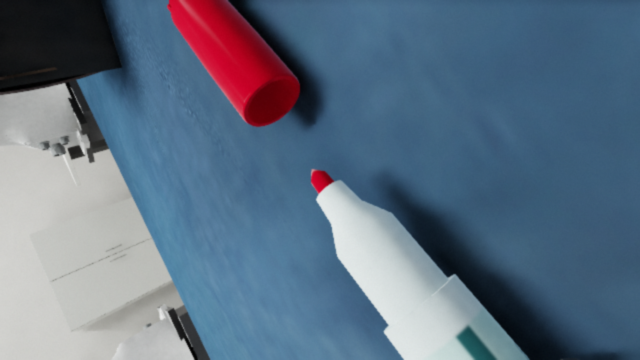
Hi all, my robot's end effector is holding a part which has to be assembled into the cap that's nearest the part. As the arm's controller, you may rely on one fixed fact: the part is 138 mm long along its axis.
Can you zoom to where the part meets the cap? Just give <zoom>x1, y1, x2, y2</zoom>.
<zoom>100, 20, 400, 320</zoom>
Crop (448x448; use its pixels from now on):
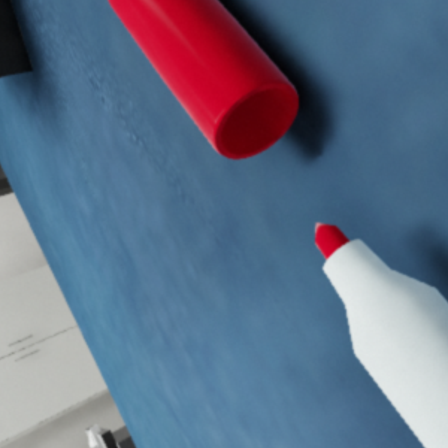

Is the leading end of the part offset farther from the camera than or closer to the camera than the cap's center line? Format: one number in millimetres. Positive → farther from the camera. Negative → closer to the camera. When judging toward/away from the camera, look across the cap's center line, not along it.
-4.3

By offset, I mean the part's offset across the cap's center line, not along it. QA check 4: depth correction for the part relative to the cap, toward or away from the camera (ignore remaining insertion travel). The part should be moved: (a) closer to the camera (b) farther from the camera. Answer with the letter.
b

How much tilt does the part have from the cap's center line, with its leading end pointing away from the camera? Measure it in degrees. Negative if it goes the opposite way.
0.2

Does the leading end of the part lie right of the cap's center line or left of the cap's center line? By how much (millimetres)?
left, 2.6 mm
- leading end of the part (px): x=316, y=222
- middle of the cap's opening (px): x=258, y=123
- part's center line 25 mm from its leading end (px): x=426, y=360
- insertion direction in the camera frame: [-0.58, -0.74, 0.35]
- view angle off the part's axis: 67.4°
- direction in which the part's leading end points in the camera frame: [-0.59, -0.73, 0.35]
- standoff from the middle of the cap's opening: 22.5 mm
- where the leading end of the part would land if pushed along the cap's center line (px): x=236, y=121
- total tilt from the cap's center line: 0.6°
